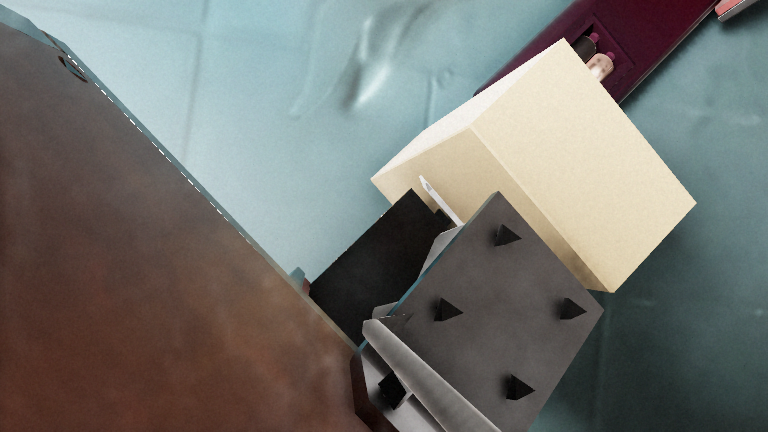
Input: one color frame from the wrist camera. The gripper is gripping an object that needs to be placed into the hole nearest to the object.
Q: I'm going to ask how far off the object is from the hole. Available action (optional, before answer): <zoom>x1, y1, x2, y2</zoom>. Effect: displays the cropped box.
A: <zoom>270, 120, 510, 360</zoom>
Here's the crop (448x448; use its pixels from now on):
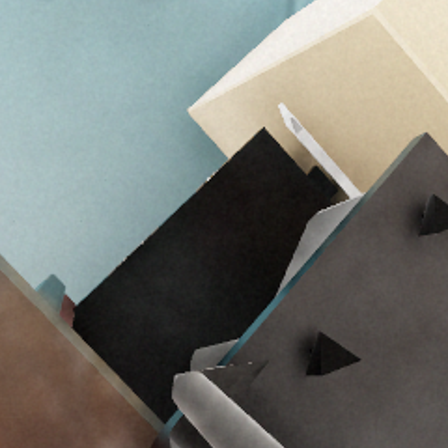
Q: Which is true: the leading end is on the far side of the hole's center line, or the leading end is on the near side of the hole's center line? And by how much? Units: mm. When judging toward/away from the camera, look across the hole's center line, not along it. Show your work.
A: Leading end at (325, 178), hole at (346, 185)
Gap along the axis ≈ 1.3 mm
Pushed straight in, it lands at (331, 173)
Its miss has a component of 2.4 px to the far side
Scale that way ≈ 1.56 px/mm
Offset = 2.4 / 1.56 = 1.5 mm
Answer: far side, 1.5 mm
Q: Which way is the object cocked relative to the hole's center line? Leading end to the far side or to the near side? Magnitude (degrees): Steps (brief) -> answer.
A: If it were straight, the object would be seen about 75° from end-on
It's seen about 71° from end-on
Its back end leans 75 - 71 = 4° to the near side, so its leading end points to the far side
Answer: far side, 4°
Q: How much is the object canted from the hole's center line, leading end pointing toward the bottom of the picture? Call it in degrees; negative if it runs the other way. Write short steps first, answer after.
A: Leading end at (325, 178)
30 mm back along its center line: (205, 298)
If it were straight, that would be at (202, 296)
The difference has a component of 3.3 px toward the bottom of the picture
At about 5.96 px/mm, that's 3.3 / 5.96 = 0.6 mm
Its back end leans asin(0.6 / 30) = 1° that way, so its leading end points toward the top of the picture
Answer: -1
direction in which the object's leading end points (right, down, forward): [0.70, -0.67, 0.25]
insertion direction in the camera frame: [0.72, -0.67, 0.19]
